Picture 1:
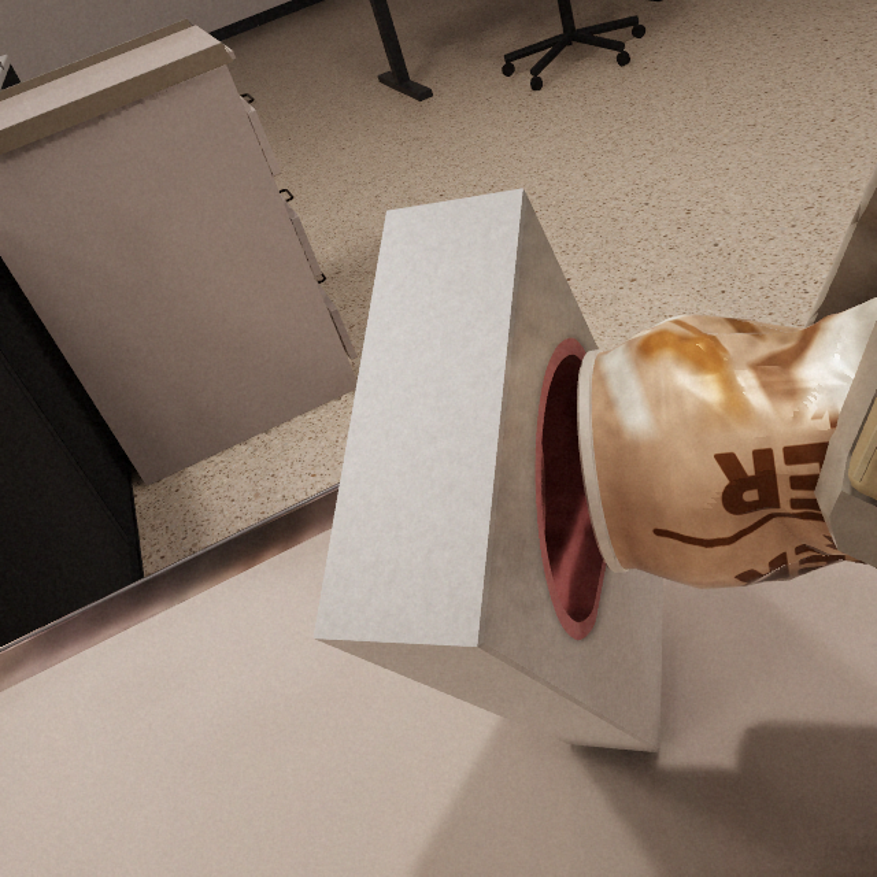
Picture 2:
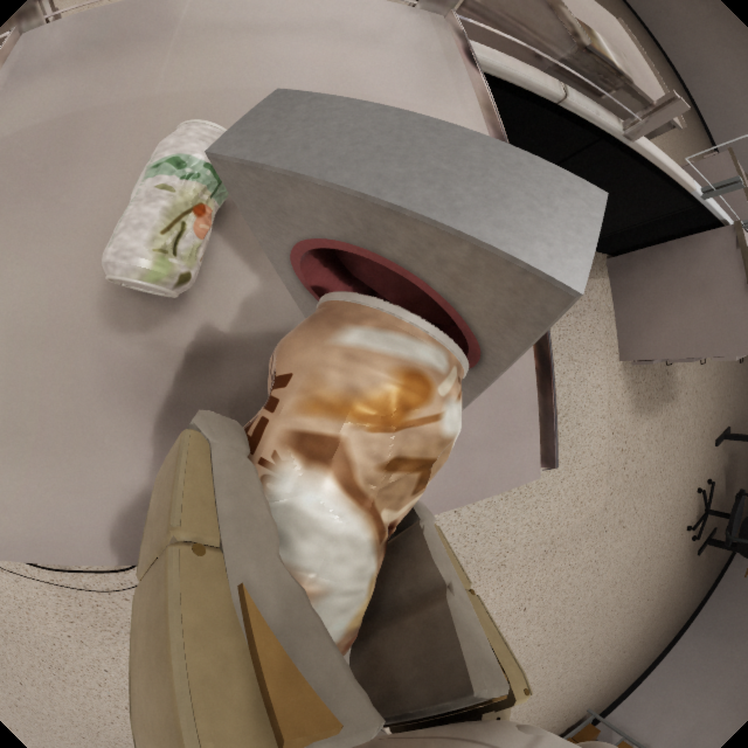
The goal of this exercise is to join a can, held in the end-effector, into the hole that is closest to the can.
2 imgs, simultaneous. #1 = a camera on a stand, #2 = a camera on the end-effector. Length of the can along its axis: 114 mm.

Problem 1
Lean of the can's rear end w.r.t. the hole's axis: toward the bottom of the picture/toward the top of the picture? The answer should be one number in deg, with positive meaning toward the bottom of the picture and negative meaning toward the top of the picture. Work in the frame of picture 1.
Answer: -4
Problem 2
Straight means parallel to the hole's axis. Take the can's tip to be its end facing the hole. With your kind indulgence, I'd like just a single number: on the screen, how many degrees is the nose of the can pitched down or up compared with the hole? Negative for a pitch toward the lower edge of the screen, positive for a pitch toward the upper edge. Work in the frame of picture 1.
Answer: -4°
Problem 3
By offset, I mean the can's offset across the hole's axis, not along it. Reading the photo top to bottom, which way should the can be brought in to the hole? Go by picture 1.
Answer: Toward the bottom
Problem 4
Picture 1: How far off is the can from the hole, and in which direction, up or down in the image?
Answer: 6.1 mm up
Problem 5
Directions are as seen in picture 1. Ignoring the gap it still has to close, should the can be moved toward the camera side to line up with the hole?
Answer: Yes
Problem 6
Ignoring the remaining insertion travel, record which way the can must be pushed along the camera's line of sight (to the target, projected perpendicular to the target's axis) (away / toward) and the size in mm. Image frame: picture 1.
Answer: Toward, 5.0 mm
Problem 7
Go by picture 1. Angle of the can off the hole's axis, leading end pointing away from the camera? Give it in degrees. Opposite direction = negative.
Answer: -2
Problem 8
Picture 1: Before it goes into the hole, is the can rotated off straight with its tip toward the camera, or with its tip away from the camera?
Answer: It's rotated with its tip toward the camera.
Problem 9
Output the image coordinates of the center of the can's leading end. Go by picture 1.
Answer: x=603, y=461
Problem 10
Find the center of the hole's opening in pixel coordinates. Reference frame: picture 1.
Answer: x=579, y=486
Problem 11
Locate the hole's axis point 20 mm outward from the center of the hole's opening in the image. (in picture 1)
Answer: x=662, y=484
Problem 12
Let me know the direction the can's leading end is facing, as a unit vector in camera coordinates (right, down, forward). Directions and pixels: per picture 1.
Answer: [-0.93, 0.12, 0.36]
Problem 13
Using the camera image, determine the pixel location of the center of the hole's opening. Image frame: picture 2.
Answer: x=380, y=312
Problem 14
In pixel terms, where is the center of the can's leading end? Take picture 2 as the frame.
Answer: x=392, y=337
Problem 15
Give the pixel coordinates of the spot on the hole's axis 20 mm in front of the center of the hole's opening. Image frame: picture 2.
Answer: x=349, y=362
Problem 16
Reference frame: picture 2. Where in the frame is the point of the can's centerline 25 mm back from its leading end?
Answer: x=360, y=404
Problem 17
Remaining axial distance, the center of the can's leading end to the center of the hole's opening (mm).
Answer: 5.0 mm
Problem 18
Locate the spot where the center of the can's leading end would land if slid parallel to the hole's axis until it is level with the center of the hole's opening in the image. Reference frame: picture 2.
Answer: x=399, y=325
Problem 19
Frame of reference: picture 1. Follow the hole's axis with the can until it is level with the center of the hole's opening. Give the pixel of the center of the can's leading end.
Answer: x=583, y=461
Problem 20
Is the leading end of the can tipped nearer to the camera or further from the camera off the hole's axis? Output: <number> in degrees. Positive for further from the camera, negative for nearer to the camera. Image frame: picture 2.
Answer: 1
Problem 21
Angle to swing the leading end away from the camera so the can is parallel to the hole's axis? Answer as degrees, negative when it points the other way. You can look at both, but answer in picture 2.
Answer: -1
